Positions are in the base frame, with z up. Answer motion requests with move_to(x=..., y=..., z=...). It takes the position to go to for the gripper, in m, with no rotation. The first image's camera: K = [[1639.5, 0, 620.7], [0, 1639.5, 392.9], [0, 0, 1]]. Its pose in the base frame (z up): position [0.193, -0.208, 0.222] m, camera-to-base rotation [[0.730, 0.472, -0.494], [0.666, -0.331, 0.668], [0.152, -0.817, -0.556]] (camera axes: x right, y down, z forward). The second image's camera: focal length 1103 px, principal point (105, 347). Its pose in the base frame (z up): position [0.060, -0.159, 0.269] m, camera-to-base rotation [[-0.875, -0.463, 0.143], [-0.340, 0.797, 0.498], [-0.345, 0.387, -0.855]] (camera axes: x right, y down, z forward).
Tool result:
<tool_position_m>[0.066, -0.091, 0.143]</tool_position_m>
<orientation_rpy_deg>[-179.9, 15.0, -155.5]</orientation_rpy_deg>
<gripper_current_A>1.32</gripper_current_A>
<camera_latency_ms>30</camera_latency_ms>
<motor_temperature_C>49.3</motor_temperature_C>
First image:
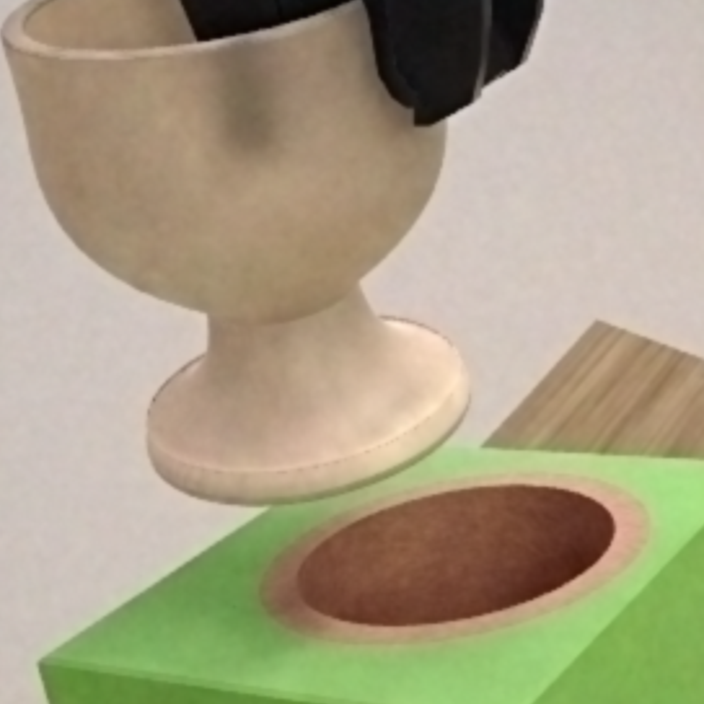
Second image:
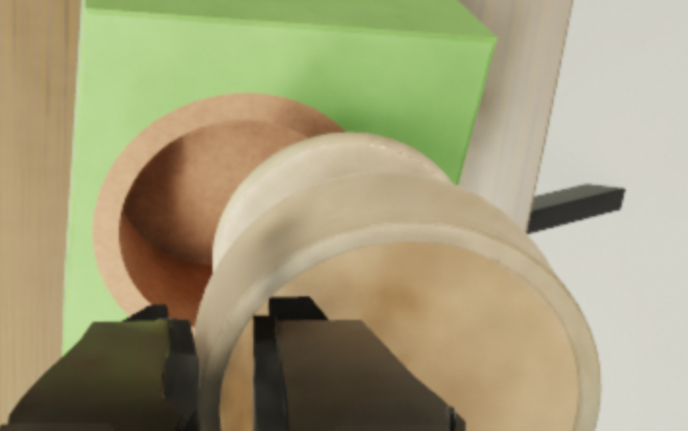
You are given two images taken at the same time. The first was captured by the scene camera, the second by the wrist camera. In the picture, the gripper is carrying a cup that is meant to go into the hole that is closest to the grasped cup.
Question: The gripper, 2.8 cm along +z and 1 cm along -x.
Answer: move_to(x=0.056, y=-0.091, z=0.171)
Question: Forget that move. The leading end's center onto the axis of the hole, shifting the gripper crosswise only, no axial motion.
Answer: move_to(x=0.077, y=-0.081, z=0.147)
